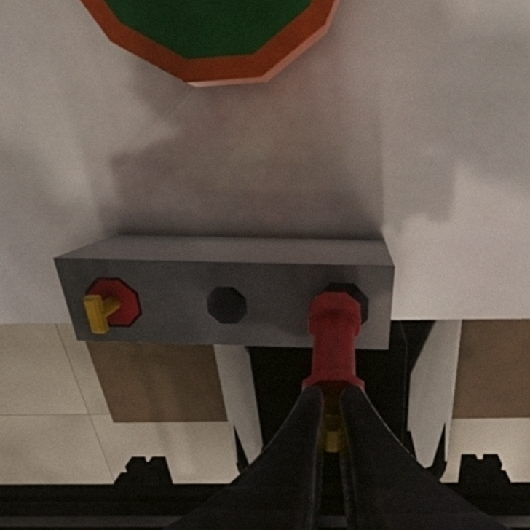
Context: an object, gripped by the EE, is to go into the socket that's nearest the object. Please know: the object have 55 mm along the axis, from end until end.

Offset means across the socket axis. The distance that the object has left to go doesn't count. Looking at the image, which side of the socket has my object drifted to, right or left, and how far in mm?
Left, 2.6 mm
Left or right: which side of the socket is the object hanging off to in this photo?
left
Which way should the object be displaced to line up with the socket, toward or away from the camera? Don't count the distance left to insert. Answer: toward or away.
away
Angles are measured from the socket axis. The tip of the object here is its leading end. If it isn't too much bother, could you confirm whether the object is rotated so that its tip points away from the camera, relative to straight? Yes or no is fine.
No
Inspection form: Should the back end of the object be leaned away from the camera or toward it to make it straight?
The back end should be leaned 21° toward the camera.
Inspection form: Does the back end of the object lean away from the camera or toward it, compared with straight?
The back end leans 21° away from the camera.
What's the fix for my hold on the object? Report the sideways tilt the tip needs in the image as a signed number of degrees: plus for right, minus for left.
2°
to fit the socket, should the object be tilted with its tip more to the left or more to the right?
right
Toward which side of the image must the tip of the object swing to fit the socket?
Right
